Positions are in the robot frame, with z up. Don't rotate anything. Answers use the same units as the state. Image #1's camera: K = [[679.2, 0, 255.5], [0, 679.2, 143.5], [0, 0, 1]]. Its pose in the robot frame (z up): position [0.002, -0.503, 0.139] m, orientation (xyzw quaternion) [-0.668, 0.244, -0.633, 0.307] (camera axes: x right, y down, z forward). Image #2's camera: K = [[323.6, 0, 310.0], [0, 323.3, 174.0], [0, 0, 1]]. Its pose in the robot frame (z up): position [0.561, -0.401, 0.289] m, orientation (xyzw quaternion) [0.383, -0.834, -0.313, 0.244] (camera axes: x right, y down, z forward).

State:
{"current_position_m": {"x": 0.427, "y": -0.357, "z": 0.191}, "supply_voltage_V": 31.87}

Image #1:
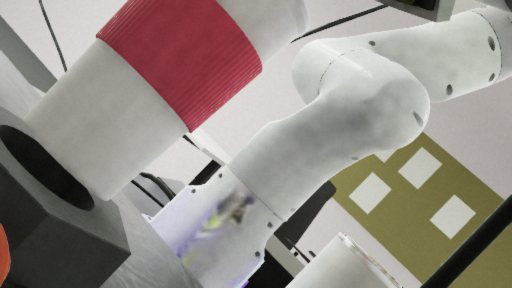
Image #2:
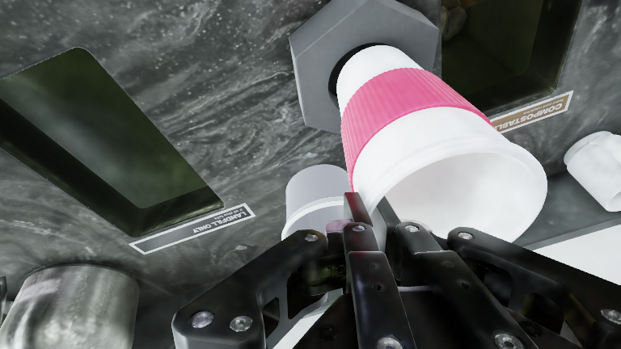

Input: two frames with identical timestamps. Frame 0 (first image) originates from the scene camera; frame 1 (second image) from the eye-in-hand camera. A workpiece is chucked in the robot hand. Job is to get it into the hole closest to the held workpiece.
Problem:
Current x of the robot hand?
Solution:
0.427
